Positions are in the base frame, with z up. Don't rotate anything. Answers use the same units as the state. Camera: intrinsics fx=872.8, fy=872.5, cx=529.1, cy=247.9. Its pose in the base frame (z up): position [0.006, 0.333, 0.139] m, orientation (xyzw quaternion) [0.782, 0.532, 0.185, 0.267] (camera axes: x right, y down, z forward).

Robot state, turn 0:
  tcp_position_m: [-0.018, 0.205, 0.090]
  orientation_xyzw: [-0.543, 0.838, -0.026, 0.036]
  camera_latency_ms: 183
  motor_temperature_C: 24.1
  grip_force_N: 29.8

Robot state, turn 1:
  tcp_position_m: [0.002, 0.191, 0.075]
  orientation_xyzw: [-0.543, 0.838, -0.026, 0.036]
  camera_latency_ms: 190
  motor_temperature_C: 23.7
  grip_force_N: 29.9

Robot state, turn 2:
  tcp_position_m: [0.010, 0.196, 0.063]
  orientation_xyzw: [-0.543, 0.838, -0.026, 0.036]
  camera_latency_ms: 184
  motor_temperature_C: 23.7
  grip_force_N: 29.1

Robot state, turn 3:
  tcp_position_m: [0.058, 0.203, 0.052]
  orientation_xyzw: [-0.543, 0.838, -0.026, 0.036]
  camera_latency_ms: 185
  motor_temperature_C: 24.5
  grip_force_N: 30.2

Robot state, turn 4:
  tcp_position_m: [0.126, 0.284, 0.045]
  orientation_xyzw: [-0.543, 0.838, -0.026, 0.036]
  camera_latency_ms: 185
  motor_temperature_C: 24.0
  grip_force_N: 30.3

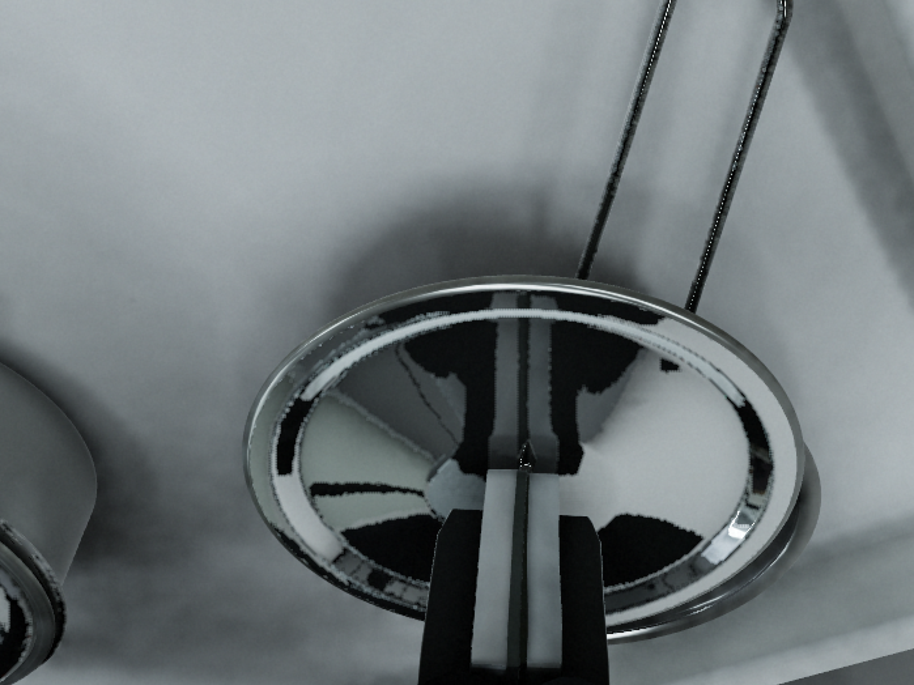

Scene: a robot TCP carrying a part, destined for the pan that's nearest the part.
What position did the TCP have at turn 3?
[0.058, 0.203, 0.052]
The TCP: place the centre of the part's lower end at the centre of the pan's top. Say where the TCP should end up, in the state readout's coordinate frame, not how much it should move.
[0.154, 0.285, 0.038]
